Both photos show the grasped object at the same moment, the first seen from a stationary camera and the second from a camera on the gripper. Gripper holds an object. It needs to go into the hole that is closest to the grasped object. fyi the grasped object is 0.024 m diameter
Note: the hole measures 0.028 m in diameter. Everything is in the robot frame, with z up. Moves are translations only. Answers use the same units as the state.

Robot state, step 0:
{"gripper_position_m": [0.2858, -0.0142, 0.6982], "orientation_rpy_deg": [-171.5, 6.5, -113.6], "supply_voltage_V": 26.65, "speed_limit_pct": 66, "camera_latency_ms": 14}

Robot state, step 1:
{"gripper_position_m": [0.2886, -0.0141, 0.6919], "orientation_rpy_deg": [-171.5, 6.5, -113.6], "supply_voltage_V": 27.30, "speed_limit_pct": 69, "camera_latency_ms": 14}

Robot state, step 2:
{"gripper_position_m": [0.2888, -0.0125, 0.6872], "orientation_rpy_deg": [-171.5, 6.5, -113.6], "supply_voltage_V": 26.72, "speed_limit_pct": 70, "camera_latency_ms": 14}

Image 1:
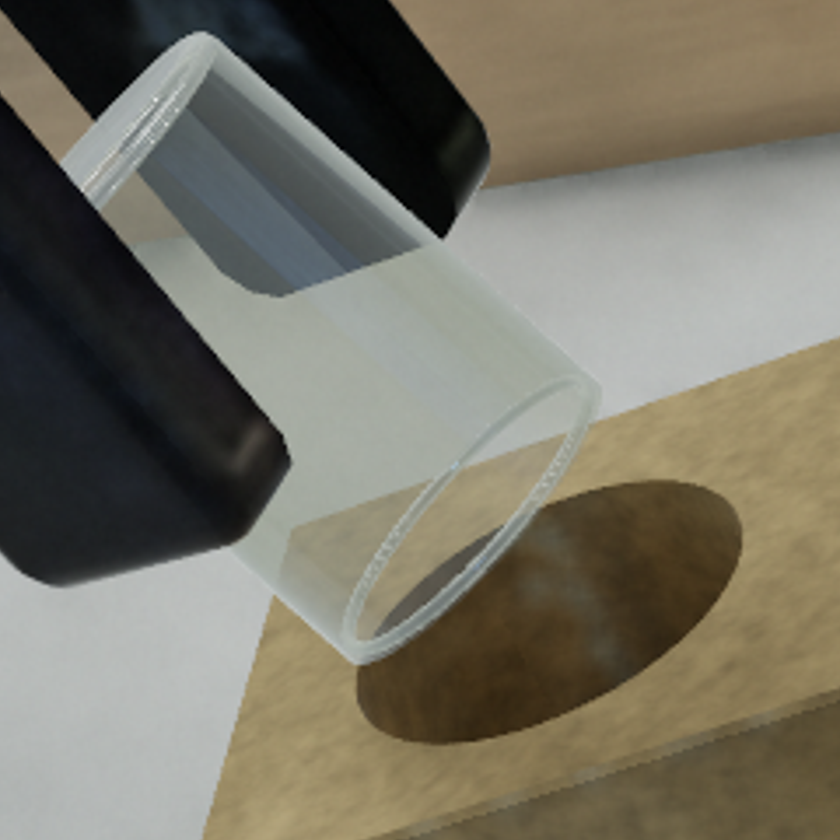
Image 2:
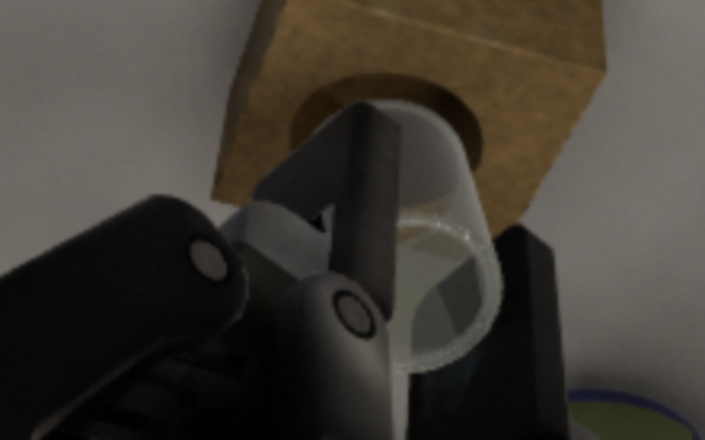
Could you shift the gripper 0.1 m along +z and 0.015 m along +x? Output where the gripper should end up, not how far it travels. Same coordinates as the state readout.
[0.3038, -0.0125, 0.7872]
